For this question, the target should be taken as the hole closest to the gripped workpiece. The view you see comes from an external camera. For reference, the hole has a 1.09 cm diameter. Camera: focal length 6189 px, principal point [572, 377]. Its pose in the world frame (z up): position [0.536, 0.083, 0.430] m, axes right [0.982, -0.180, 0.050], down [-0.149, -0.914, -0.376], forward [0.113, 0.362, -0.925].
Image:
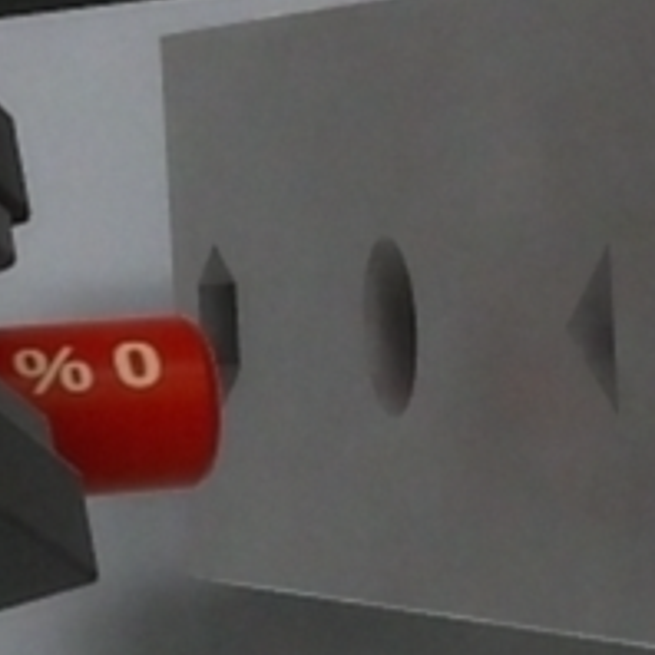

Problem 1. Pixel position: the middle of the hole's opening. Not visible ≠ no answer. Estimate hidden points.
[389, 327]

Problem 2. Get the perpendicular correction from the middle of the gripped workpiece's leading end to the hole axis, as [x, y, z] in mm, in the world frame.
[-0.1, 4.2, -0.5]

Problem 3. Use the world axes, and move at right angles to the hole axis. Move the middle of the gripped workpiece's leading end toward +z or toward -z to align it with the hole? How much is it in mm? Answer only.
-z, 0.5 mm

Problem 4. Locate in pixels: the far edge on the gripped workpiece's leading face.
[177, 401]

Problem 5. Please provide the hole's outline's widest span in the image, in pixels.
184 px

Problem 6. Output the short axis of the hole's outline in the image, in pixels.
54 px

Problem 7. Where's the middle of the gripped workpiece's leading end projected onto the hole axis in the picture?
[189, 338]

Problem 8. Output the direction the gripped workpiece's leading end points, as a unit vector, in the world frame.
[0.97, 0.02, -0.24]

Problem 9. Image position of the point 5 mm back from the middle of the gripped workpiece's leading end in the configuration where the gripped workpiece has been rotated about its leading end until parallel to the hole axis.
[119, 405]

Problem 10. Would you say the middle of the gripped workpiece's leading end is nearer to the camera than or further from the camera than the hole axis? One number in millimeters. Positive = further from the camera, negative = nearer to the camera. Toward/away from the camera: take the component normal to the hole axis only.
-2.1

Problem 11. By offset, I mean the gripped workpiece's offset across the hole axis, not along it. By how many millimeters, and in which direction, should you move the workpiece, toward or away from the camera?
2.1 mm away from the camera

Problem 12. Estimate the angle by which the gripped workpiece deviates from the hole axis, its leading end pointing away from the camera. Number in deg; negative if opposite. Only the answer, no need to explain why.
+1.2

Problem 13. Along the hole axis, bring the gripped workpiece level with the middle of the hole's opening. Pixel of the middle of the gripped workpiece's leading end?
[403, 388]

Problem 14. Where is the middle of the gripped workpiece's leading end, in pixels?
[202, 400]

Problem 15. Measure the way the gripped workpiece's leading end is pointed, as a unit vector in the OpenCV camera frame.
[0.94, -0.07, 0.34]

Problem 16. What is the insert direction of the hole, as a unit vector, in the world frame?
[0.97, 0.00, -0.23]
